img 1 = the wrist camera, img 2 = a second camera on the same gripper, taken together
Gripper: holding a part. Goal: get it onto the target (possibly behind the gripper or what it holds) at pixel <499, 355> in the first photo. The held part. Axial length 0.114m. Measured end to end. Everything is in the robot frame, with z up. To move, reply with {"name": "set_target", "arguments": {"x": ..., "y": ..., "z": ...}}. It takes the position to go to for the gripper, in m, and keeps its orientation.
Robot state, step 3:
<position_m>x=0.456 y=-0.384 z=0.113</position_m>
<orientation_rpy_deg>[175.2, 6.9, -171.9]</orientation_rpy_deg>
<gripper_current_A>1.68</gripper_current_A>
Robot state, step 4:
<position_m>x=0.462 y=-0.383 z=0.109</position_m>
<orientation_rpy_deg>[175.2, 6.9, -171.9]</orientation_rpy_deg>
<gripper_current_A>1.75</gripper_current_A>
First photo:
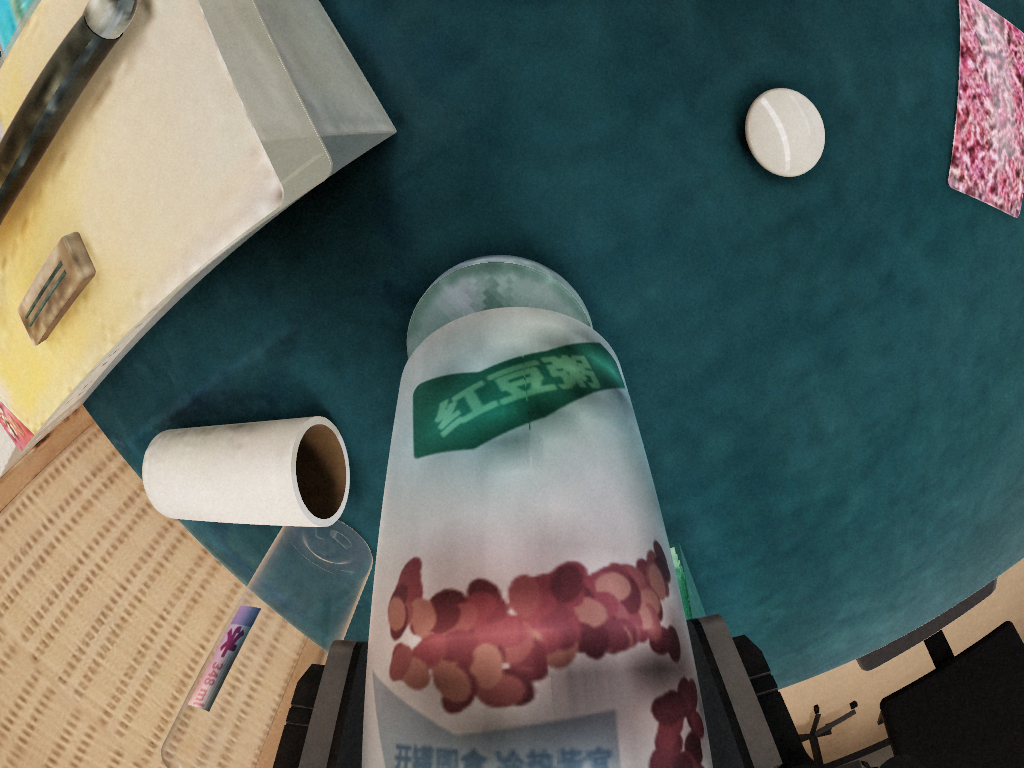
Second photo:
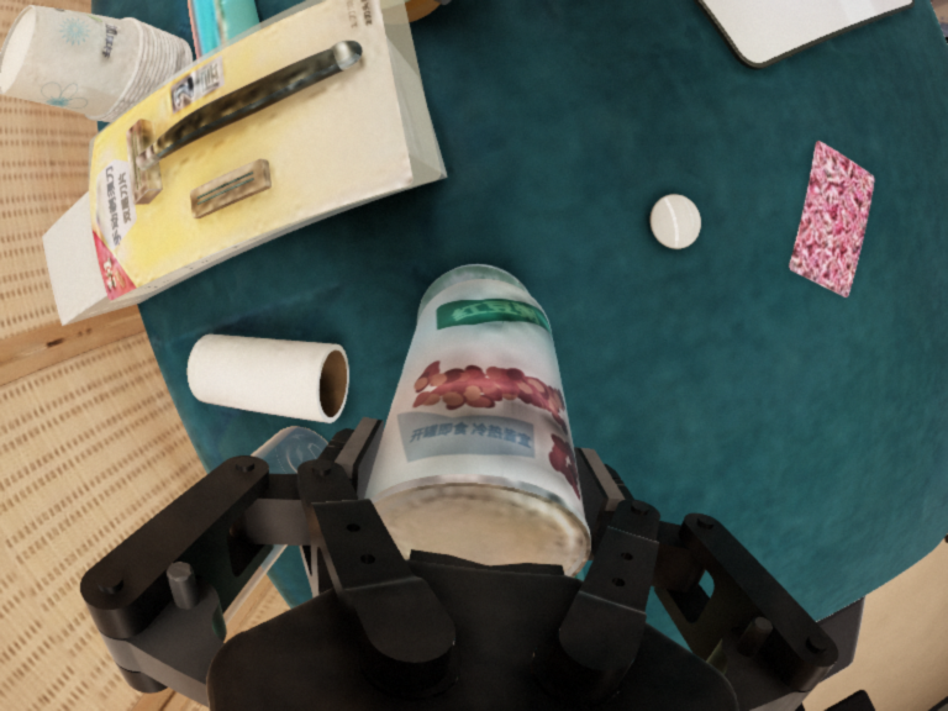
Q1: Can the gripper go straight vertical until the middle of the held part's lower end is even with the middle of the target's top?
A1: {"name": "set_target", "arguments": {"x": 0.462, "y": -0.383, "z": 0.079}}
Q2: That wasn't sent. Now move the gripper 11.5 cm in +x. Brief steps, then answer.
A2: Now at x=0.462 y=-0.383 z=0.109
Move by x=0.115 y=0.000 z=0.000
x: 0.462 + 0.115 = 0.577
y: -0.383 + 0.000 = -0.383
z: 0.109 + 0.000 = 0.109
So: {"name": "set_target", "arguments": {"x": 0.577, "y": -0.383, "z": 0.109}}
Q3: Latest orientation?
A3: [175.2, 6.9, -171.9]
